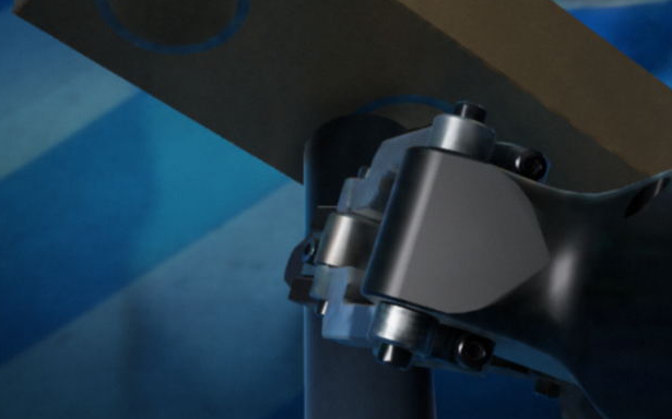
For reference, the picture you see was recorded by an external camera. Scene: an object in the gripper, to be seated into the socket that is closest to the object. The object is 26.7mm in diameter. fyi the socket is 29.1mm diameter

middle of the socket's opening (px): [405, 145]
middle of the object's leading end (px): [360, 154]
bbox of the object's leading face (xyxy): [303, 113, 418, 193]
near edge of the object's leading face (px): [358, 113]
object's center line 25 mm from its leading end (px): [363, 233]
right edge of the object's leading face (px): [418, 151]
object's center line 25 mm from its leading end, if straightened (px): [362, 234]
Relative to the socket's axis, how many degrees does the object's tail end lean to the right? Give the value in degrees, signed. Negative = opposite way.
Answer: 1
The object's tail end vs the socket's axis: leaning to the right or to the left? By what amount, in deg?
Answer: 1° right
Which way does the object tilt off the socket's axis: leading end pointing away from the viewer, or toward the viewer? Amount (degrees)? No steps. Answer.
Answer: 0°
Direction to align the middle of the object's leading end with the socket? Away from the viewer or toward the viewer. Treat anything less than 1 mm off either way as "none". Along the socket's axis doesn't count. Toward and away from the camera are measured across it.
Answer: away
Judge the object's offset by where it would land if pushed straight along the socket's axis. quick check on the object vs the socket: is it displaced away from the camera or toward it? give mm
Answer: toward the camera, 13.3 mm
